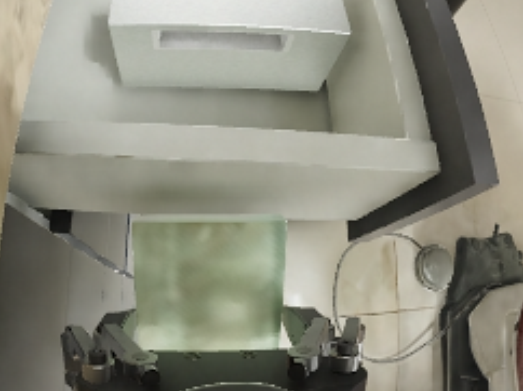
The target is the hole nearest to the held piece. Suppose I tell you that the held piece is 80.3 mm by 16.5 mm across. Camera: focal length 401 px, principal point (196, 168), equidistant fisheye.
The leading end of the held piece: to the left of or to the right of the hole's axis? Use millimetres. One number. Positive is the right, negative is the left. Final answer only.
-11.0

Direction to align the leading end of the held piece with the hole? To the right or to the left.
Right

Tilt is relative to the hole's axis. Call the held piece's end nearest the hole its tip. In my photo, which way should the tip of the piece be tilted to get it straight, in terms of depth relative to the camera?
Away from the camera

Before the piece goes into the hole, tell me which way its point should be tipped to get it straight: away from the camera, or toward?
Away

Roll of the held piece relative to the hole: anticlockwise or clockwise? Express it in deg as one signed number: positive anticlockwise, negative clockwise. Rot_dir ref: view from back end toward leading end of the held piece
+3

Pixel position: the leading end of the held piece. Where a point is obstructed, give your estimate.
(209, 217)

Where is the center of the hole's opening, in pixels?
(223, 40)

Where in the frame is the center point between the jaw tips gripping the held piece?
(208, 310)

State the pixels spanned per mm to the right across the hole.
1.6

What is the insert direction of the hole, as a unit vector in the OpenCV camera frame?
[-0.01, -0.94, 0.33]

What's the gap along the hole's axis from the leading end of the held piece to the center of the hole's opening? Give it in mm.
114.0 mm

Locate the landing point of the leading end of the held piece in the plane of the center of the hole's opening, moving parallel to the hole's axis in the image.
(206, 40)
